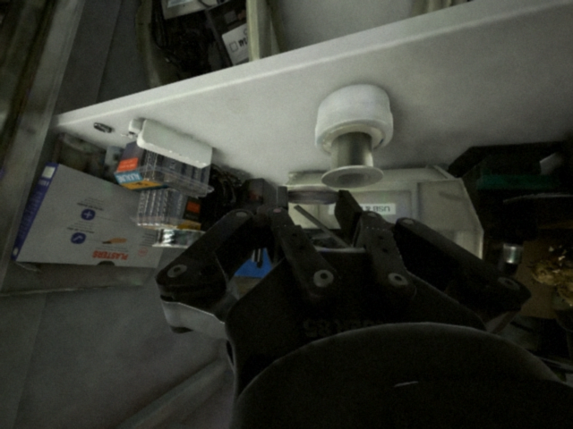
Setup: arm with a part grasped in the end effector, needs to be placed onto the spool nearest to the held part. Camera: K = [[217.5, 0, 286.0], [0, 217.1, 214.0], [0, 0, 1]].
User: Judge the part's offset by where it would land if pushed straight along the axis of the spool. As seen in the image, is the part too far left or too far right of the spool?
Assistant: Too far left
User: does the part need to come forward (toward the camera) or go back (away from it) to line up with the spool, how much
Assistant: forward, 3.4 mm
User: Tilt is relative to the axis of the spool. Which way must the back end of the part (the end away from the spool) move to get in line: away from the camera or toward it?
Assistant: Toward it
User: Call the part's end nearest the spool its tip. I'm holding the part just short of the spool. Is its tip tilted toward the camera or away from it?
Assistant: Toward the camera.
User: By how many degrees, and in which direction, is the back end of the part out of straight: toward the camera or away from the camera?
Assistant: 8.8°, away from the camera
